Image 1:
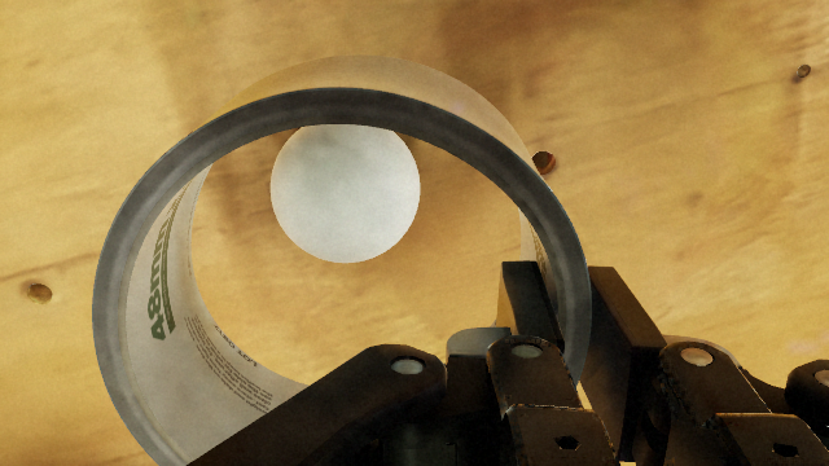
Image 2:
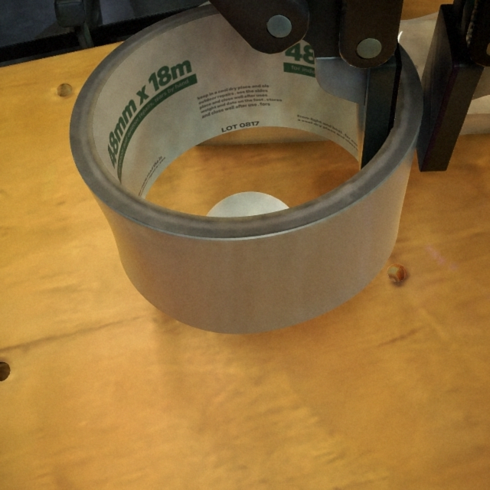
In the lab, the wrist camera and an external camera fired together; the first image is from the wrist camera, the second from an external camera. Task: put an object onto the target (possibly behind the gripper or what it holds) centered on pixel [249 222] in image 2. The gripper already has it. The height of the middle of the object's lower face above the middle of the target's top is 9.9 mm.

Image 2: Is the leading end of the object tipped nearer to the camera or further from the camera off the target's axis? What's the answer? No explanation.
Nearer

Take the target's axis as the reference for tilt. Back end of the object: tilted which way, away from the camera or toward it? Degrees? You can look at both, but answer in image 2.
Away from the camera, 11°

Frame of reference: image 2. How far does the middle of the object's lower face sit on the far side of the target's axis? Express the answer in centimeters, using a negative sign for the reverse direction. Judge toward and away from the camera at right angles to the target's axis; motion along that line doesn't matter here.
-0.05

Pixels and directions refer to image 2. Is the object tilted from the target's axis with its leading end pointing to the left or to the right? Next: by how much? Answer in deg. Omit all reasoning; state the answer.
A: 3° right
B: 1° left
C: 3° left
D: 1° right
A

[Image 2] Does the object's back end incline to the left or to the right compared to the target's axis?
Left
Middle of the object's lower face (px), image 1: (353, 243)
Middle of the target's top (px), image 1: (345, 222)
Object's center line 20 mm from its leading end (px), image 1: (347, 273)
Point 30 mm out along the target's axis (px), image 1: (345, 287)
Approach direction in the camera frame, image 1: [-0.07, -0.48, 0.87]
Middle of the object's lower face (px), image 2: (254, 209)
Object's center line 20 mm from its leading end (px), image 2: (249, 168)
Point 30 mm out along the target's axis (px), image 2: (246, 176)
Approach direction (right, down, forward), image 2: [0.03, 0.42, 0.91]
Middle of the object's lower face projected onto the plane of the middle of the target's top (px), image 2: (255, 223)
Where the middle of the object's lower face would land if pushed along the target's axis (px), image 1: (353, 223)

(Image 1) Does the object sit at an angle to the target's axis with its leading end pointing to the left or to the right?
Right

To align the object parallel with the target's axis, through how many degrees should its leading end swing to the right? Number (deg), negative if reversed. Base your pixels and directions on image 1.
-4
